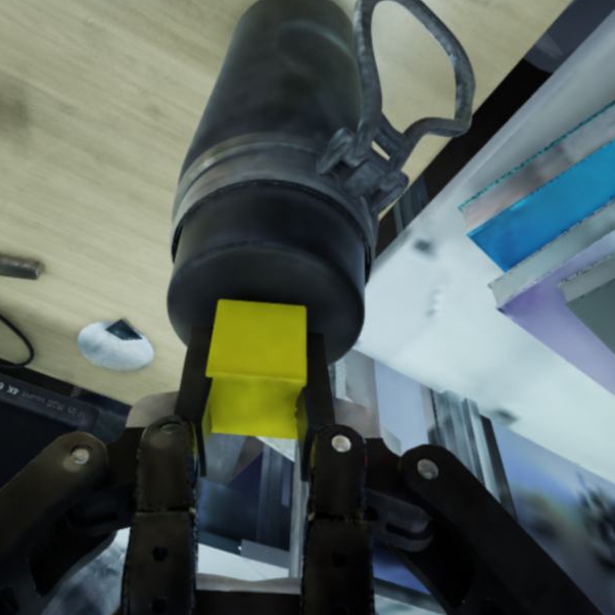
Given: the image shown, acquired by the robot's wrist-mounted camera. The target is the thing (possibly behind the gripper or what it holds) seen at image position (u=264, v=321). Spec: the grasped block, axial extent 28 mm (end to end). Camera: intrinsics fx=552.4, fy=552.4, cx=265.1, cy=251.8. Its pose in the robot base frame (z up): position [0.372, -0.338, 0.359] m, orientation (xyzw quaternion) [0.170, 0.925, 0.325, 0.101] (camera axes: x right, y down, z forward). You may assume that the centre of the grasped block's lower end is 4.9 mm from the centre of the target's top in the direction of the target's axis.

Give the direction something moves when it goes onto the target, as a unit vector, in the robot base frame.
[0.00, 0.00, -1.00]
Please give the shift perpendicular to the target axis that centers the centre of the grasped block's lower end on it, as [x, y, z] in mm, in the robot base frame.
[-0.2, 0.7, 0.0]
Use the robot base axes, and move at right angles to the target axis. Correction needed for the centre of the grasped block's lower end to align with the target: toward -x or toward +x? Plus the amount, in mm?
0.2 mm -x
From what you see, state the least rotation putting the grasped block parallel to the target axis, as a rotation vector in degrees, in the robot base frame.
[-1, 1, 0]
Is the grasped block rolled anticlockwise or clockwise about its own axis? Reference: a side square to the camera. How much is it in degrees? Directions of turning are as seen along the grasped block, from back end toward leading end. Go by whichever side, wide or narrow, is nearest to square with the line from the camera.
3° anticlockwise
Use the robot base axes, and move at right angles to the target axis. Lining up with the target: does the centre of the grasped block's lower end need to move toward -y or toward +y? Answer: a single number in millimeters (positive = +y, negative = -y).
0.7
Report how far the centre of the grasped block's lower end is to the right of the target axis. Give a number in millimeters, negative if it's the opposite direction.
-0.5
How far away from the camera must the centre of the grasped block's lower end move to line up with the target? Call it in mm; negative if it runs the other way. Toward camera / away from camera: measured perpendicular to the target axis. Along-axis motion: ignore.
0.5
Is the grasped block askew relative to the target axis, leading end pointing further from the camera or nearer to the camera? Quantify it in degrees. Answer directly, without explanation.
1° further
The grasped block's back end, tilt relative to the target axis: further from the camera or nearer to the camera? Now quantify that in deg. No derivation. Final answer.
1° nearer
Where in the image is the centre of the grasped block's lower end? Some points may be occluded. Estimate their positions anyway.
[261, 332]
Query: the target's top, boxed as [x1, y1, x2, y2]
[168, 247, 361, 381]
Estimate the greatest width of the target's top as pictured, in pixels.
194
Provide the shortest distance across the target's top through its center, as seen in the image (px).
134
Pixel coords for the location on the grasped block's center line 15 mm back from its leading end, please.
[257, 369]
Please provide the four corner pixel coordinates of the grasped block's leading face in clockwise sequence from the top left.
[218, 297], [306, 303], [301, 363], [220, 358]
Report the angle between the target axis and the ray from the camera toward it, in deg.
47
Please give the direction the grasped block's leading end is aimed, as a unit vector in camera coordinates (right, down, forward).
[0.07, -0.62, 0.78]
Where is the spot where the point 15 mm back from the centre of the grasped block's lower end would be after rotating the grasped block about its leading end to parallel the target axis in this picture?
[257, 370]
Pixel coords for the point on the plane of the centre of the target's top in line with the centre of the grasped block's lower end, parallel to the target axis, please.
[262, 320]
